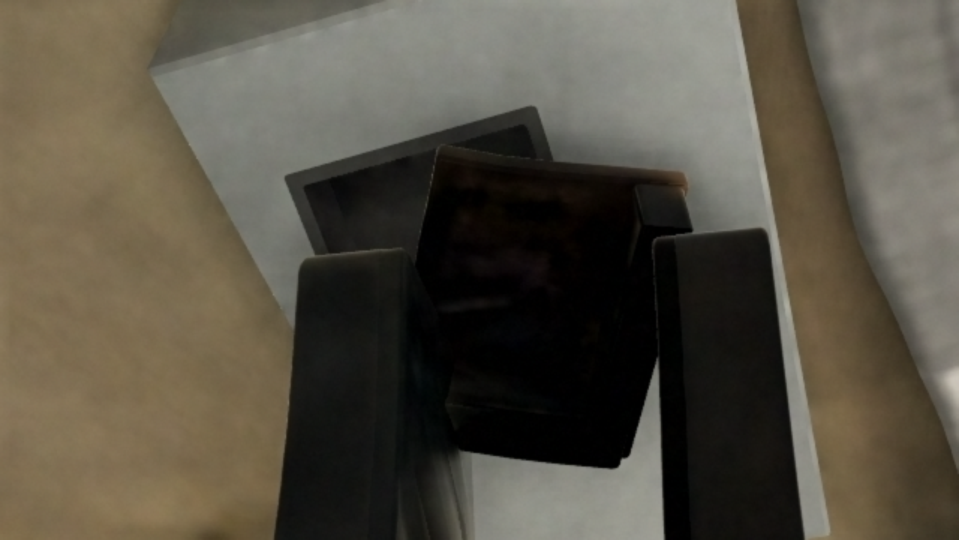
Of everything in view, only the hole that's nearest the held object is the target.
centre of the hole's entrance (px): (451, 264)
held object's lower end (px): (534, 280)
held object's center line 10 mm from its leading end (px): (533, 367)
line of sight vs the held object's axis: 34.1°
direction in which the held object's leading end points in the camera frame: [0.05, -0.55, 0.83]
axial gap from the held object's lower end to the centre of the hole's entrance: 9 mm
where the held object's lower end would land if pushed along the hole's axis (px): (532, 210)

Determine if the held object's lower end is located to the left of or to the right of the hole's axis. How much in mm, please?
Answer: right, 6 mm

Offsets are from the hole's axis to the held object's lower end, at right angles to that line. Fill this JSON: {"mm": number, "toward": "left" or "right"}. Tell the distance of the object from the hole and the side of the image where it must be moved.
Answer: {"mm": 6, "toward": "left"}

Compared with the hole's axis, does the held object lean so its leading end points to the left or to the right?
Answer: right

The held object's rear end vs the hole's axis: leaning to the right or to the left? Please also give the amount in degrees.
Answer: left, 1.7°

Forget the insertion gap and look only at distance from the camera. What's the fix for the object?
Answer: Move it away from the camera.

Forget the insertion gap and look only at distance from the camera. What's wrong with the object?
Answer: Too close to the camera.

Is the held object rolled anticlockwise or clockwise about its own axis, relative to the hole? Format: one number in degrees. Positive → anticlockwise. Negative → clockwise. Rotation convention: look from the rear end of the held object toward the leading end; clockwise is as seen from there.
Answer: -24.5

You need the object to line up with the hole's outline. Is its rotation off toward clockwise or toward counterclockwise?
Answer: It's off toward clockwise.

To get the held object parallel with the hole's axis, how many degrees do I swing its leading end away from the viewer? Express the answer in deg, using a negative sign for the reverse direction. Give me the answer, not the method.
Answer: -5.7

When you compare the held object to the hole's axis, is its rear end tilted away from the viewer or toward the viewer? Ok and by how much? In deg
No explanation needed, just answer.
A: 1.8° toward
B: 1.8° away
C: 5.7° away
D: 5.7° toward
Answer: D

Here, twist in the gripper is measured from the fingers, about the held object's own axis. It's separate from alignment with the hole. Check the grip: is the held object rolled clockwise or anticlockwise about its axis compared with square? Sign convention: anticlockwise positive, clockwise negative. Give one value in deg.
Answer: -17.5
